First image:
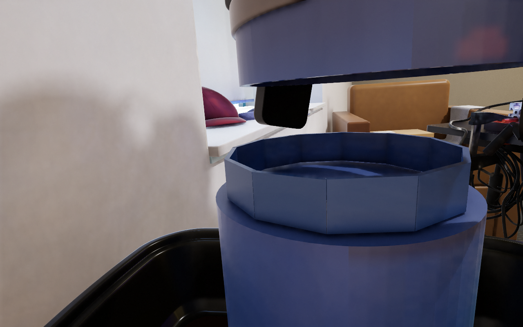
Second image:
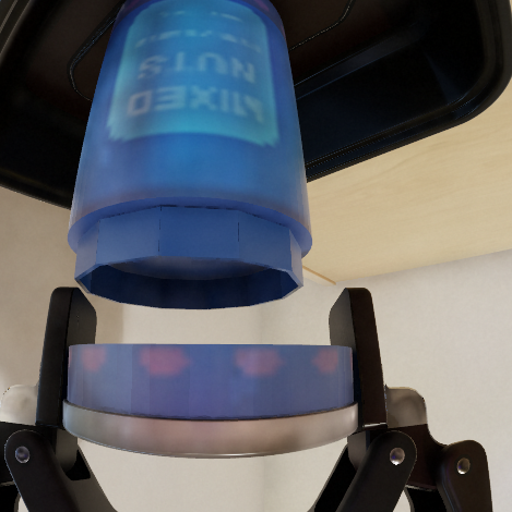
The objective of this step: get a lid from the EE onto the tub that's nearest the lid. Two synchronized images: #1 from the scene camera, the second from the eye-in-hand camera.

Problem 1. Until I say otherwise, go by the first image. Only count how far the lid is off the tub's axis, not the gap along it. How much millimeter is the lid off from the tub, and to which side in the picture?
9.4 mm to the right
